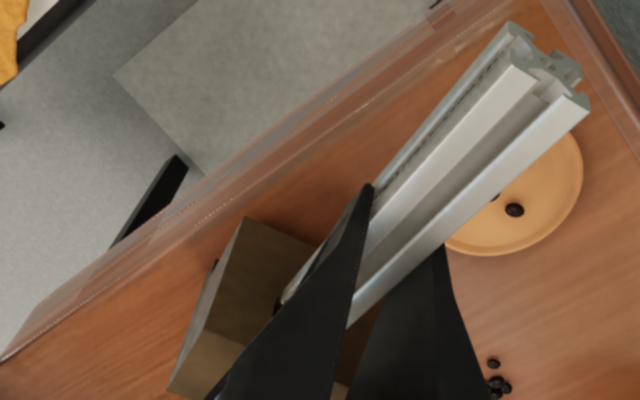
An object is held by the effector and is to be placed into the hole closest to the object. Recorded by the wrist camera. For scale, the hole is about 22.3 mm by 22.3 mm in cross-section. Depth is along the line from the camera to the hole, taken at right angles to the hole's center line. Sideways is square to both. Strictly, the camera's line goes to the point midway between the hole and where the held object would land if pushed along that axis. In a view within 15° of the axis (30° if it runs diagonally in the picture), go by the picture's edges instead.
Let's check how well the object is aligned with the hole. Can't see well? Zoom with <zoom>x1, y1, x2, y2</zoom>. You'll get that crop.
<zoom>190, 120, 470, 400</zoom>
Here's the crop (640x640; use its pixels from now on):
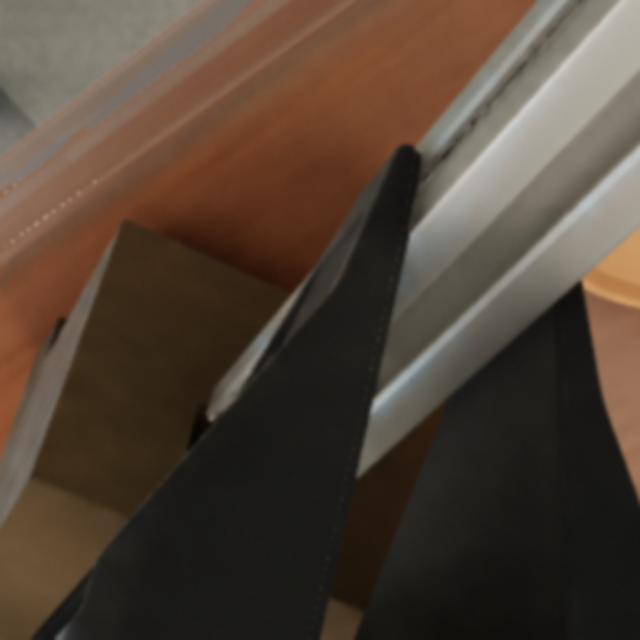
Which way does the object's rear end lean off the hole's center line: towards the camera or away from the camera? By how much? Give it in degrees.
Towards, 6°
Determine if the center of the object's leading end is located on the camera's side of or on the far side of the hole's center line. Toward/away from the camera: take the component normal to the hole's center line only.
Camera's side
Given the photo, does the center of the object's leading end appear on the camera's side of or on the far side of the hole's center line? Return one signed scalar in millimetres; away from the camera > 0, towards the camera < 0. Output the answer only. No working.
-3.0
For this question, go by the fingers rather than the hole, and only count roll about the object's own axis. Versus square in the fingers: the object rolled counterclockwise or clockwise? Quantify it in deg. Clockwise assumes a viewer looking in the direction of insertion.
Clockwise, 3°
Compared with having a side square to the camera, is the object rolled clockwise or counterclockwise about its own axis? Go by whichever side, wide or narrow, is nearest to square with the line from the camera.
Counterclockwise
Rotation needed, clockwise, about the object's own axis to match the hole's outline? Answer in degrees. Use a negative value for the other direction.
-2
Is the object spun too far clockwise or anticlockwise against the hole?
clockwise
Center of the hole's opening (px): (244, 472)
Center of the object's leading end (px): (255, 457)
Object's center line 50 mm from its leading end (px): (398, 308)
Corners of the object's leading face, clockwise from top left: (216, 382), (321, 432), (296, 537), (182, 484)
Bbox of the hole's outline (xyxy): [174, 401, 307, 549]
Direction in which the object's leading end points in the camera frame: [-0.43, 0.58, 0.69]
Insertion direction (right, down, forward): [-0.44, 0.67, 0.60]
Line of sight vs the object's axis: 36°
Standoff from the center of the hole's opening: 8.3 mm
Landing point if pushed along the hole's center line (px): (235, 482)
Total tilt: 7°
